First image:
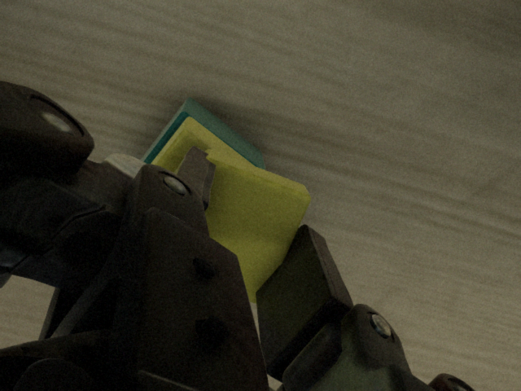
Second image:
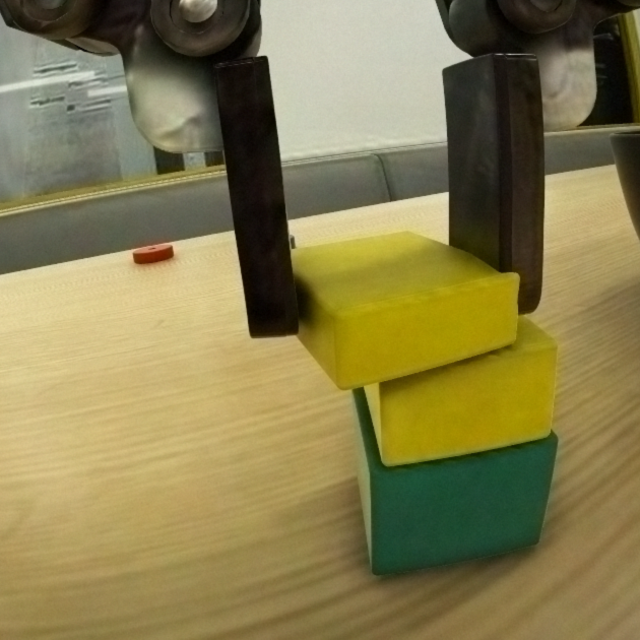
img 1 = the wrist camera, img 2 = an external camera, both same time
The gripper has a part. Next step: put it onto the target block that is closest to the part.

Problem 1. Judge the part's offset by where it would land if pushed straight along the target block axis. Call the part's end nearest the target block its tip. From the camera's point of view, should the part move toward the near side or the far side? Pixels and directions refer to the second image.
Toward the far side.
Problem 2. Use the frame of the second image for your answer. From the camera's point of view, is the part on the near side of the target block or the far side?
The near side.
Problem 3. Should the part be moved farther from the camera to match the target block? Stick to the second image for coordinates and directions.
Yes
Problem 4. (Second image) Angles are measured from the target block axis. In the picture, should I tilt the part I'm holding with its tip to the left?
No
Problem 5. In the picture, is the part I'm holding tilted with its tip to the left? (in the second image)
Yes
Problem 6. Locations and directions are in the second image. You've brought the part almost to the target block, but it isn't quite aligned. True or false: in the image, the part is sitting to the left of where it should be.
True
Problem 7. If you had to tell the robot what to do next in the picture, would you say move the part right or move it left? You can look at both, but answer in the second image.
I'd say move it right.
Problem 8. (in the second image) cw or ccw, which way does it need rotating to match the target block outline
cw
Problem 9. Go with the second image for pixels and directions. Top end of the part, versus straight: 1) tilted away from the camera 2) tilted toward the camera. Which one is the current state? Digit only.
2
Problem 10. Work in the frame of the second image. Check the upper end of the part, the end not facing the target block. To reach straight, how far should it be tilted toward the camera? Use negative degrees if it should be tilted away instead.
-3°
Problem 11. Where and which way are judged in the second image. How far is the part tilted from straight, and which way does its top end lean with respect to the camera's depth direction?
3 degrees, top end toward the camera
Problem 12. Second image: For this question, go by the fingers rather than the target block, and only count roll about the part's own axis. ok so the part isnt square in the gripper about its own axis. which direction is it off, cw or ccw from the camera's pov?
ccw
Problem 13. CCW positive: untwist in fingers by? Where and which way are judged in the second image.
-15°
